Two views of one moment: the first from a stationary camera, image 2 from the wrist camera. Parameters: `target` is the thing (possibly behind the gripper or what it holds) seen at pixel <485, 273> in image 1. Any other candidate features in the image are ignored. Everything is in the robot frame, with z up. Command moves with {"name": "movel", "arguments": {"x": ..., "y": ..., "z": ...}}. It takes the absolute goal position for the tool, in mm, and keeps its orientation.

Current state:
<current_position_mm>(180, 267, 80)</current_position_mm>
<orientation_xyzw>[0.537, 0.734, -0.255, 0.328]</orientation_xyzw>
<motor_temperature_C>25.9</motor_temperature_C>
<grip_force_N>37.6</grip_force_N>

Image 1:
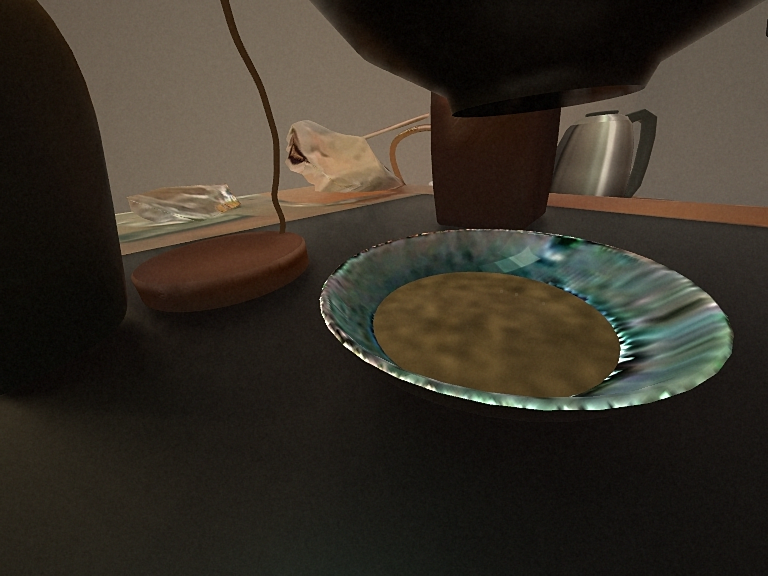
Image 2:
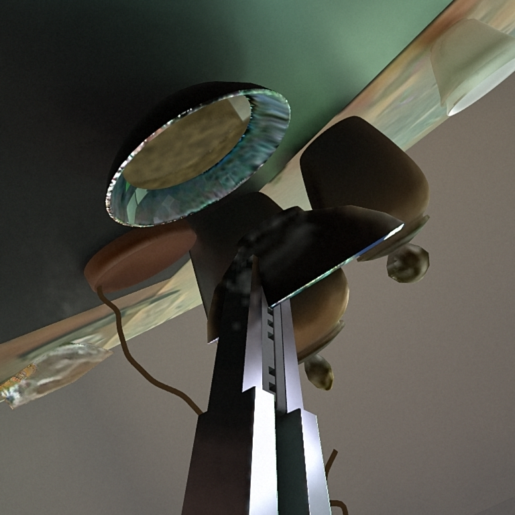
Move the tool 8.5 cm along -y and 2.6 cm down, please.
{"name": "movel", "arguments": {"x": 180, "y": 182, "z": 54}}
